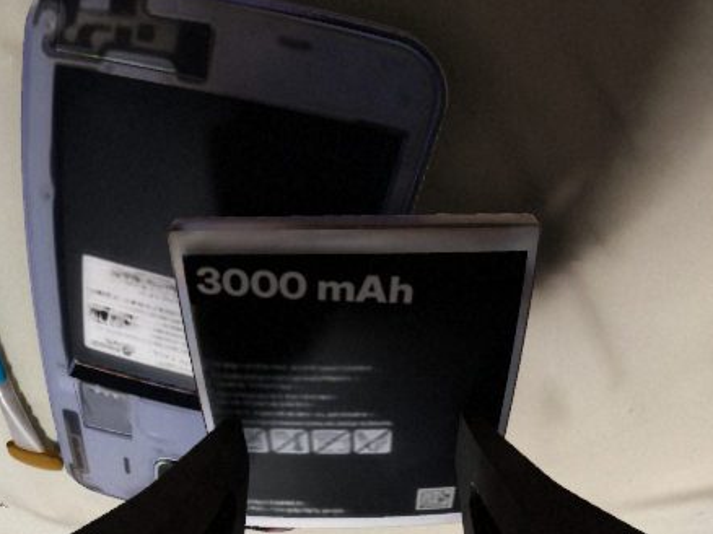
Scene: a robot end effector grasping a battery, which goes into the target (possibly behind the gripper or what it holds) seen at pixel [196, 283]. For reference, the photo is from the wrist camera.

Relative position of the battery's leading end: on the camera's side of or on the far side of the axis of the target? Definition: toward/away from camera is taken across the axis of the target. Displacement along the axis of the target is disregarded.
Far side
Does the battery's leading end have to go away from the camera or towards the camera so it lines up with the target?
Towards
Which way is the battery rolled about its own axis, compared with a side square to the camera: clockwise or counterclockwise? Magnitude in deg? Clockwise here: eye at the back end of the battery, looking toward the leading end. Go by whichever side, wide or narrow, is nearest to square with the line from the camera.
0°
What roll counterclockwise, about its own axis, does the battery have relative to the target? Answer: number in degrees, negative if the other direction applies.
15
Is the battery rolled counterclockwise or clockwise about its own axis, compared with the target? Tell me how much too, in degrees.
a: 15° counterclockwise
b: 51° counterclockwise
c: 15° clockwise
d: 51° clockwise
a
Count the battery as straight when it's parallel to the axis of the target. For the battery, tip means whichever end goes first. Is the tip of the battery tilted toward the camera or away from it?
away
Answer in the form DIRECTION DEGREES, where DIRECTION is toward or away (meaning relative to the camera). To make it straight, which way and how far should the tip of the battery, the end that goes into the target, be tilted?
toward 6
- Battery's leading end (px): (356, 397)
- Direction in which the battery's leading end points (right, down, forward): [-0.02, -0.37, 0.93]
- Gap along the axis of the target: 11.9 mm
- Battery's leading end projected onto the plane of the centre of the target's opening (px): (356, 358)
